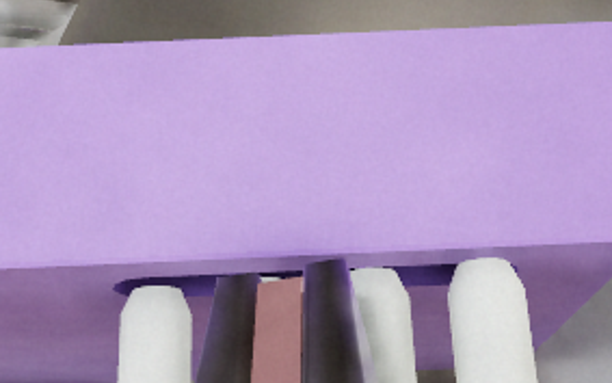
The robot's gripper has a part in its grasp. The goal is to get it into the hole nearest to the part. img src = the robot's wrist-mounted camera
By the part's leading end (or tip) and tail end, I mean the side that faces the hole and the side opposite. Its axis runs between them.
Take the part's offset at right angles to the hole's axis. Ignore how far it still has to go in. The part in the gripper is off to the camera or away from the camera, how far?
To the camera, 3.7 mm.
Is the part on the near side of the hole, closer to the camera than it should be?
Yes
